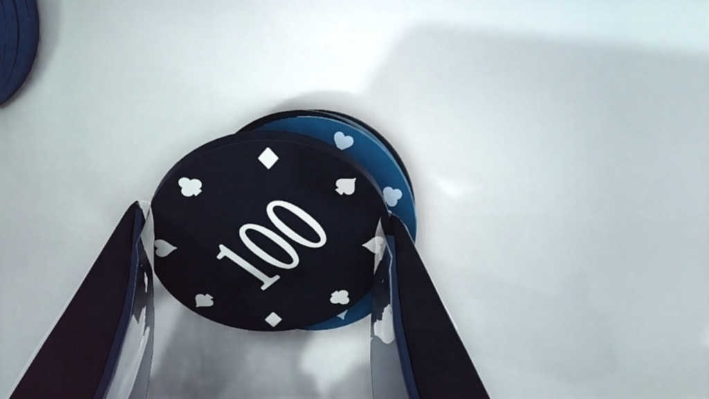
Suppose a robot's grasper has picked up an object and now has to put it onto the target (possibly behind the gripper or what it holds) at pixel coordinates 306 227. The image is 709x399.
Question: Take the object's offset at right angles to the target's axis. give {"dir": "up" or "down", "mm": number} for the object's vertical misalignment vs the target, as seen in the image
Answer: {"dir": "up", "mm": 0.7}
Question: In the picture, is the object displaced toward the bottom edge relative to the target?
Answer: No
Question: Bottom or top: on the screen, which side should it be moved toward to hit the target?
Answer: bottom
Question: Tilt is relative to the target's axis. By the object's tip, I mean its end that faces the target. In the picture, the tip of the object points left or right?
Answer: left
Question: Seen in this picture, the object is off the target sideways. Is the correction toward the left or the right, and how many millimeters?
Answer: Toward the right, 3.5 mm
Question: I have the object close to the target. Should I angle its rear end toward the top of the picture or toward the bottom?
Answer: Top
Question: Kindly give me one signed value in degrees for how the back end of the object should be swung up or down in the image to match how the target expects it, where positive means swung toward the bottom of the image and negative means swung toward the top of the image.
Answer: -24.8°
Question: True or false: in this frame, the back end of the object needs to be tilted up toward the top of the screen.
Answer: True
